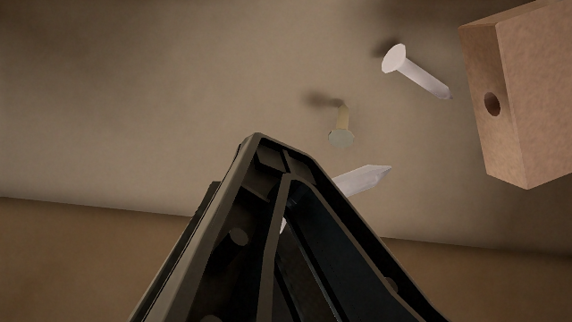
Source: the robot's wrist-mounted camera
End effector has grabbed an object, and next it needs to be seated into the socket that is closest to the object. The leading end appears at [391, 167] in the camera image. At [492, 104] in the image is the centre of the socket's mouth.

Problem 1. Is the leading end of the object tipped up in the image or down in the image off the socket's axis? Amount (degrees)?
up, 1°
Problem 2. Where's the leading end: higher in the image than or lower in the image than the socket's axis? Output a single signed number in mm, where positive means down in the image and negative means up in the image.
4.8
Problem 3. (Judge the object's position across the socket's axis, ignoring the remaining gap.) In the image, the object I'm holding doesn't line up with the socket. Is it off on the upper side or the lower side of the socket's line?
lower
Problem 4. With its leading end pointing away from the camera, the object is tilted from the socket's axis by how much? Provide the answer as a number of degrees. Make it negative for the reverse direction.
-1
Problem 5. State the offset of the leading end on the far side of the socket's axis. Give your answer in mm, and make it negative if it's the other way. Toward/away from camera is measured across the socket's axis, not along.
2.5
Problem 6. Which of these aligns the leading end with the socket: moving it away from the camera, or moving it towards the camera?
towards
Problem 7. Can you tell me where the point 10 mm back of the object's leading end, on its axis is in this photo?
[343, 186]
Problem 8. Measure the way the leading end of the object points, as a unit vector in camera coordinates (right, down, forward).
[0.93, -0.35, 0.11]
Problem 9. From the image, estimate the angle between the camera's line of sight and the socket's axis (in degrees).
59°
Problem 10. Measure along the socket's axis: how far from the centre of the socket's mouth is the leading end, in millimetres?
22.7 mm
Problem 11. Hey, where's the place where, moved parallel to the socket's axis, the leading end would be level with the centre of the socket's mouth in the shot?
[494, 129]
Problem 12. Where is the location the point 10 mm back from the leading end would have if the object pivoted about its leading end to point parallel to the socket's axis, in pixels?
[343, 185]
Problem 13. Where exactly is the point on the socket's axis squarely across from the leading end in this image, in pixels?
[386, 142]
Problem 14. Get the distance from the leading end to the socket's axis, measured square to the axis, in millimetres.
5.4 mm
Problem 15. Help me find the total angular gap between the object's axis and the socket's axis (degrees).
1°
